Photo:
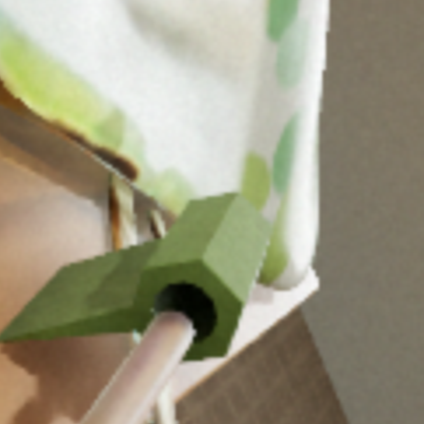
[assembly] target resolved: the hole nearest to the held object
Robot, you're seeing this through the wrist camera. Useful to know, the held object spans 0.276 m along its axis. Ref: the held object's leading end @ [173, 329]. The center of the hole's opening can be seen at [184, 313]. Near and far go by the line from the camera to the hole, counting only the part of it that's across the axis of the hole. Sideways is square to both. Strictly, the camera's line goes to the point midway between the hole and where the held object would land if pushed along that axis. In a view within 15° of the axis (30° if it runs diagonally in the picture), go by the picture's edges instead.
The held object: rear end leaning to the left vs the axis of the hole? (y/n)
Yes
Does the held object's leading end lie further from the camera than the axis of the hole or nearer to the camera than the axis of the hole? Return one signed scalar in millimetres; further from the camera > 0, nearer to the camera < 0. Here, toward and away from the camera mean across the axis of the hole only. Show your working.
Leading end at [173, 329], hole at [184, 313]
Gap along the axis ≈ 4.3 mm
Pushed straight in, it lands at [178, 321]
Its miss has a component of 9.7 px further from the camera
Scale that way ≈ 4.26 px/mm
Offset = 9.7 / 4.26 = 2.3 mm
So: 2.3
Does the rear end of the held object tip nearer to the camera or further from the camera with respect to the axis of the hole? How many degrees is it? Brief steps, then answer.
Leading end at [173, 329]
30 mm back along its center line: [125, 400]
If it were straight, that would be at [137, 396]
The difference has a component of 9.1 px further from the camera
At about 4.72 px/mm, that's 9.1 / 4.72 = 1.9 mm
Its rear end leans asin(1.9 / 30) = 4° that way, so its leading end points nearer to the camera
So: Further, 4°
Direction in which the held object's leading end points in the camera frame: [0.41, -0.46, 0.79]
